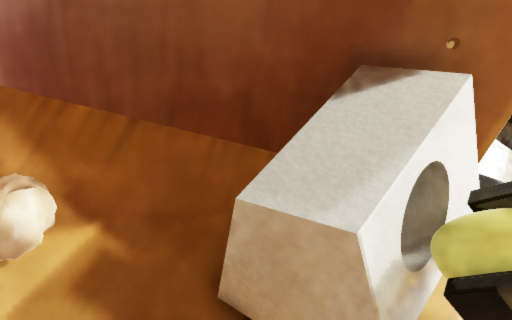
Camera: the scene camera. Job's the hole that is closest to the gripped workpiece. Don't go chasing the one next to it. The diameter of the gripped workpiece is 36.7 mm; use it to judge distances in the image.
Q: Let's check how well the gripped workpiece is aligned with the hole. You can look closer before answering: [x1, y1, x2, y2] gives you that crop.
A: [262, 50, 512, 300]
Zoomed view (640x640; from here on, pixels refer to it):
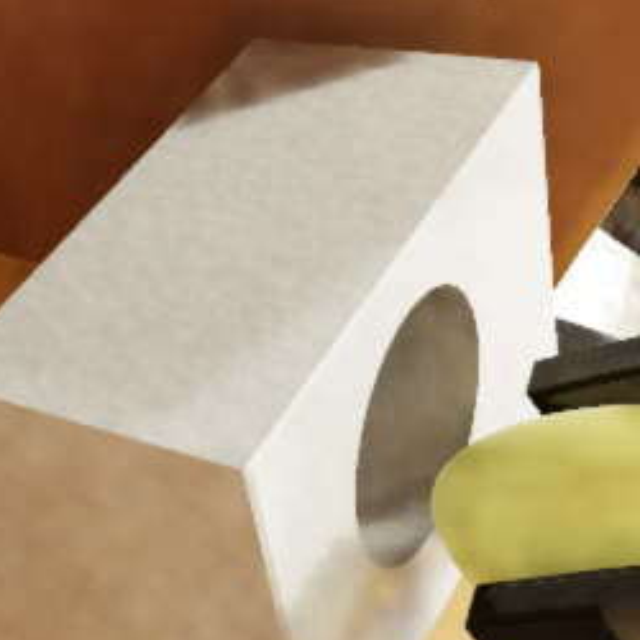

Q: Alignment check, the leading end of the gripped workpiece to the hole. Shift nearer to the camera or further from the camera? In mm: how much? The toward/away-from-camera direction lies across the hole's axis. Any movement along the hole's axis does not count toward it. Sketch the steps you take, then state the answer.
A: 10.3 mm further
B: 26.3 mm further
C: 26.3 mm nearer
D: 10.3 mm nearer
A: Leading end at (435, 490), hole at (421, 427)
Gap along the axis ≈ 0.2 mm
Pushed straight in, it lands at (434, 489)
Its miss has a component of 27.4 px further from the camera
Scale that way ≈ 2.66 px/mm
Offset = 27.4 / 2.66 = 10.3 mm
=> D

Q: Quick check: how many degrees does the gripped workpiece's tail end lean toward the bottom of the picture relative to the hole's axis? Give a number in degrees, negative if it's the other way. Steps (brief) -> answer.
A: Leading end at (435, 490)
20 mm back along its center line: (585, 530)
If it were straight, that would be at (584, 531)
The difference has a component of 0.9 px toward the top of the picture
At about 7.77 px/mm, that's 0.9 / 7.77 = 0.1 mm
Its tail end leans asin(0.1 / 20) = 0° that way
=> 0

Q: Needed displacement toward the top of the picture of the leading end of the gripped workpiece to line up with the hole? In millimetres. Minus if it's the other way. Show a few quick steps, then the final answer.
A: Leading end at (435, 490), hole at (421, 427)
Gap along the axis ≈ 0.2 mm
Pushed straight in, it lands at (434, 489)
Its miss has a component of 56.9 px toward the bottom of the picture
Scale that way ≈ 7.43 px/mm
Offset = 56.9 / 7.43 = 7.7 mm
=> 7.7

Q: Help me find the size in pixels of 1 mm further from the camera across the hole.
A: 2.8

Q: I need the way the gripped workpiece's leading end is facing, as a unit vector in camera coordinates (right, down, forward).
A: [-0.77, -0.17, 0.61]

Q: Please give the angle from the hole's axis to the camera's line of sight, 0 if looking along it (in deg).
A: 70 deg
